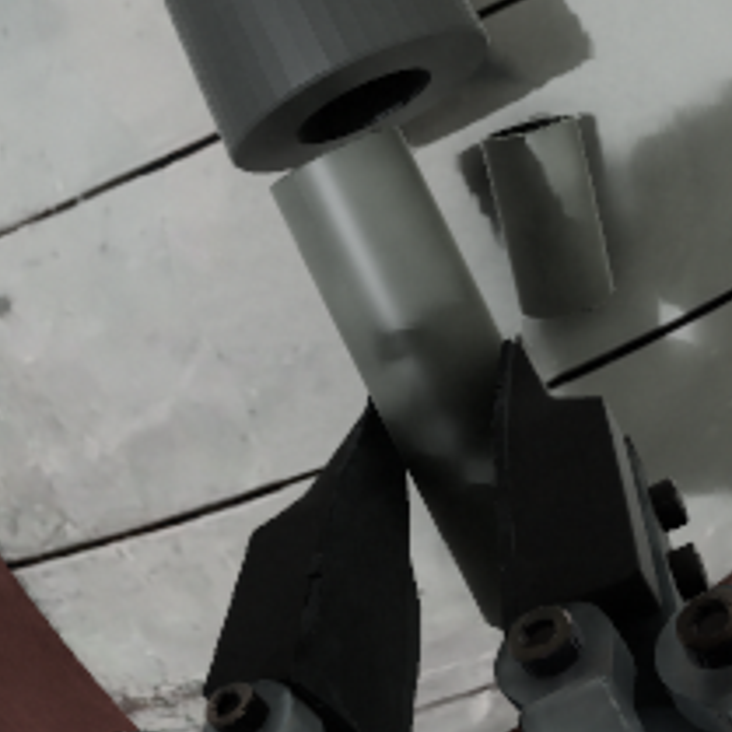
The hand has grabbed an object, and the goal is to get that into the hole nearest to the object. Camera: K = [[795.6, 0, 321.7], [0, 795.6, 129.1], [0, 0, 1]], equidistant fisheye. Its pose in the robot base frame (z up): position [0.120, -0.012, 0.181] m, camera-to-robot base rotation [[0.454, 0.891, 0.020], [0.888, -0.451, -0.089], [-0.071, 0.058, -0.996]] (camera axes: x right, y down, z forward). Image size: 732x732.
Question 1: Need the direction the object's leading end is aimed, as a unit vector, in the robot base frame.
[-0.99, 0.00, -0.17]
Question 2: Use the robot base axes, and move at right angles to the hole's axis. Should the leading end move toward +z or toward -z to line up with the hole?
-z
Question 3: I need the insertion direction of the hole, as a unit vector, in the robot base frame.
[-0.96, 0.00, -0.29]
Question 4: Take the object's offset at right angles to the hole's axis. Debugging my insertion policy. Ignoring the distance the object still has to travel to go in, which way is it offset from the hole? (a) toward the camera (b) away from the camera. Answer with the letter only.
a
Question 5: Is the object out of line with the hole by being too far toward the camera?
Yes
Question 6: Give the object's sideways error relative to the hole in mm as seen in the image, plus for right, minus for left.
-7.5 mm
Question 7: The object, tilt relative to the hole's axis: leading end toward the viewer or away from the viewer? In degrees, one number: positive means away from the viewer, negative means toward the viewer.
-7
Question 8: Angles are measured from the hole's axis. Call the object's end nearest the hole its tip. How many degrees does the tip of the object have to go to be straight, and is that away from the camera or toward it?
7°, away from the camera
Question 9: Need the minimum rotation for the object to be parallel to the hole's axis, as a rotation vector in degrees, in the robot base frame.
[0, -7, 0]
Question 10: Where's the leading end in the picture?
(333, 158)
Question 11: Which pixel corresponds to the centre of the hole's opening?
(364, 107)
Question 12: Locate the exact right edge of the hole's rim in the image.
(431, 75)
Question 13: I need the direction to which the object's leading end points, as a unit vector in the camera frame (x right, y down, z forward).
[-0.44, -0.89, 0.15]
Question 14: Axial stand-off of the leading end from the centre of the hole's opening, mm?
6.0 mm
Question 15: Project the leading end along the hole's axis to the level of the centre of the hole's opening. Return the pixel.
(317, 123)
